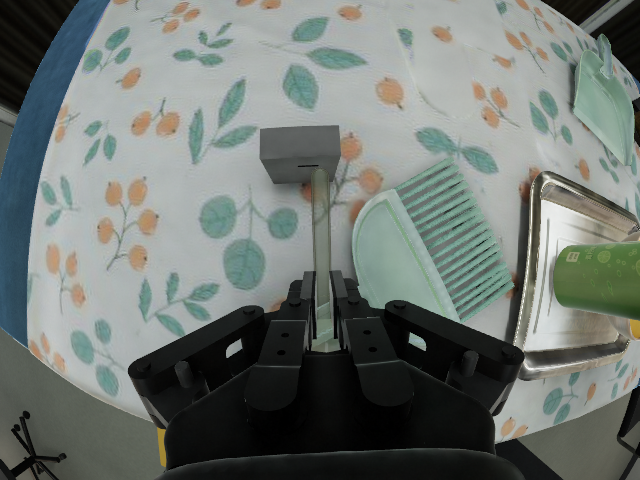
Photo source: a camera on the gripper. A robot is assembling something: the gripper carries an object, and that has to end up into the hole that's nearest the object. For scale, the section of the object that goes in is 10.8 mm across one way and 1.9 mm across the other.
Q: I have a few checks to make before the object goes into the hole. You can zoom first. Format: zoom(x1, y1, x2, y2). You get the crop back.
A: zoom(260, 140, 360, 240)
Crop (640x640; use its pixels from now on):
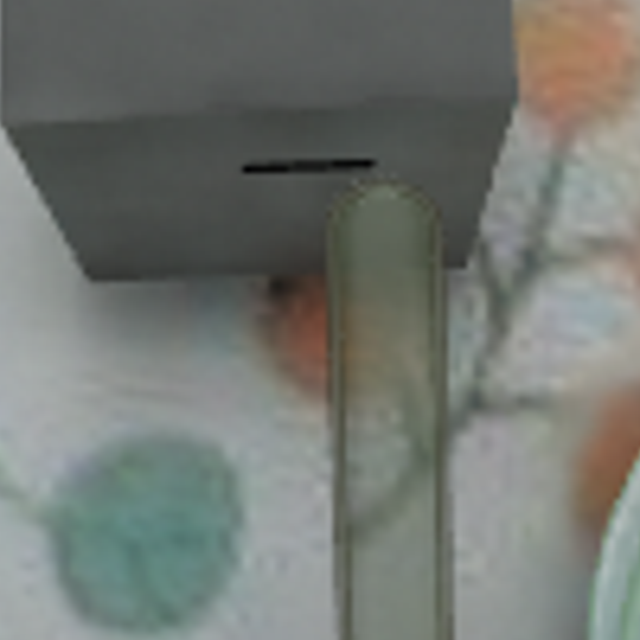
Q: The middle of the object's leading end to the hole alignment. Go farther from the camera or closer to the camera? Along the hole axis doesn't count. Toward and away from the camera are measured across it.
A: closer
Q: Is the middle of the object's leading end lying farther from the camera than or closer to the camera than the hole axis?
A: farther
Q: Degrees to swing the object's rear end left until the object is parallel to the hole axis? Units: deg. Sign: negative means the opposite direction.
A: -1
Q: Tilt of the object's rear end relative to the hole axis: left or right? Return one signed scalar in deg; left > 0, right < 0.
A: 1
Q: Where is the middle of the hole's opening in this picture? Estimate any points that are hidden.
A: (308, 166)
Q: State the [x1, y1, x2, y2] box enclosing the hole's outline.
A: [241, 160, 375, 172]
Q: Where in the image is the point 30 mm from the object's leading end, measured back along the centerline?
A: (391, 509)
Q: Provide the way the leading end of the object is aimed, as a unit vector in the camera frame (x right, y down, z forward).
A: [-0.03, -1.00, 0.02]
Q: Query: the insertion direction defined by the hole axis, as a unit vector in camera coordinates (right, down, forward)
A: [-0.04, -1.00, 0.04]
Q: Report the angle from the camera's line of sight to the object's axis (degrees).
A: 74°
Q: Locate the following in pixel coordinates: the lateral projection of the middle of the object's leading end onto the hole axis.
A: (308, 166)
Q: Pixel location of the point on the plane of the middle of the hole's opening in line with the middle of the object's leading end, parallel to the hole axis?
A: (382, 178)
